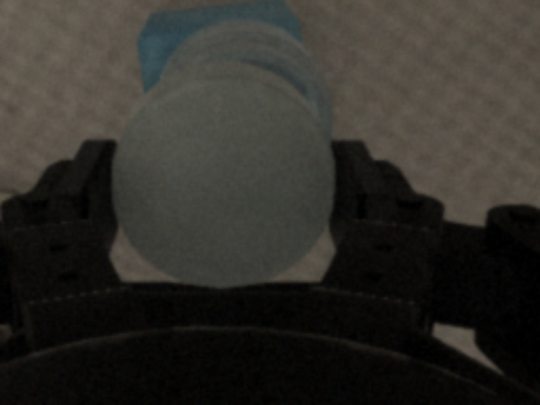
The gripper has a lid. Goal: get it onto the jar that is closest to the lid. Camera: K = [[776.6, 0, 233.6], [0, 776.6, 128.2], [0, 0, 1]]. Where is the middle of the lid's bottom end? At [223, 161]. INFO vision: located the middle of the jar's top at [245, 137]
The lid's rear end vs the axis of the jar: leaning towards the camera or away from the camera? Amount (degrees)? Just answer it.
0°
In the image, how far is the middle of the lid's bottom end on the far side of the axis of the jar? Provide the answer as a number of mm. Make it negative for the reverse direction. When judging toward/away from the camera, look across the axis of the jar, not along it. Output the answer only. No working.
1.9
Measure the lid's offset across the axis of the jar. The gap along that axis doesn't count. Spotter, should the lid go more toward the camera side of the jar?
Yes
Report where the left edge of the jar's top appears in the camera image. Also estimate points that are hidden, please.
[156, 144]
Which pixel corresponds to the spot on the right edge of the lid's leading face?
[326, 153]
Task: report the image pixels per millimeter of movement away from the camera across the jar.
3.7
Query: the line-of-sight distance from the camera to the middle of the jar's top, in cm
20.0 cm
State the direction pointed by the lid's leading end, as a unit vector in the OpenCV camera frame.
[-0.02, -0.28, 0.96]
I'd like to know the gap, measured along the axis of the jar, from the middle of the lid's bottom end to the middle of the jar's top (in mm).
12.3 mm
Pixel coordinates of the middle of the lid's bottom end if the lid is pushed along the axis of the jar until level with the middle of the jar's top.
[222, 146]
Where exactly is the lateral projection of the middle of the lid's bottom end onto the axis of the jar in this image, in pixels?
[246, 152]
